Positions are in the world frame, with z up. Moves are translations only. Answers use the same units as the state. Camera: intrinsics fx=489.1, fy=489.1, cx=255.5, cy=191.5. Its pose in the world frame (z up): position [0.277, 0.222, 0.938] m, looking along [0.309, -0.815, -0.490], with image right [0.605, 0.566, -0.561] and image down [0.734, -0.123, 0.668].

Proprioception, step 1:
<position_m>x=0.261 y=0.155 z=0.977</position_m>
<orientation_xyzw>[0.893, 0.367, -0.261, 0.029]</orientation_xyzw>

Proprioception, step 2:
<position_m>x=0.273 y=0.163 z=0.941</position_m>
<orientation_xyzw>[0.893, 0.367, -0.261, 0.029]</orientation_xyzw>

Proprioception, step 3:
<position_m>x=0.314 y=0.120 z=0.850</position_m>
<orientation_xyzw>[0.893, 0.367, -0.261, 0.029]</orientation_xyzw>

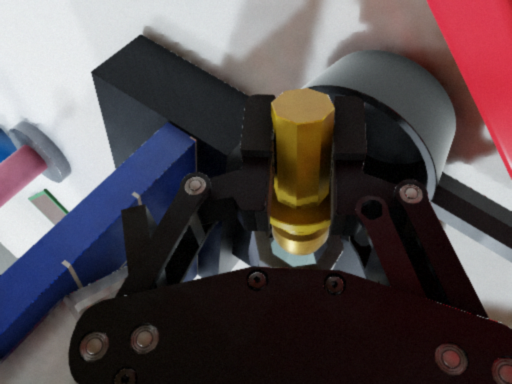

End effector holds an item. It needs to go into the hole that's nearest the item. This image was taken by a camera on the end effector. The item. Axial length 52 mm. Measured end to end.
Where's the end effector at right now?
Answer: x=0.314 y=0.120 z=0.850
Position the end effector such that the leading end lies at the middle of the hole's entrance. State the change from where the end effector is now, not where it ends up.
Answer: x=0.001 y=-0.004 z=-0.002
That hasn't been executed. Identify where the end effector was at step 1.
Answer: x=0.261 y=0.155 z=0.977
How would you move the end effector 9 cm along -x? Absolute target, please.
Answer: x=0.224 y=0.120 z=0.850
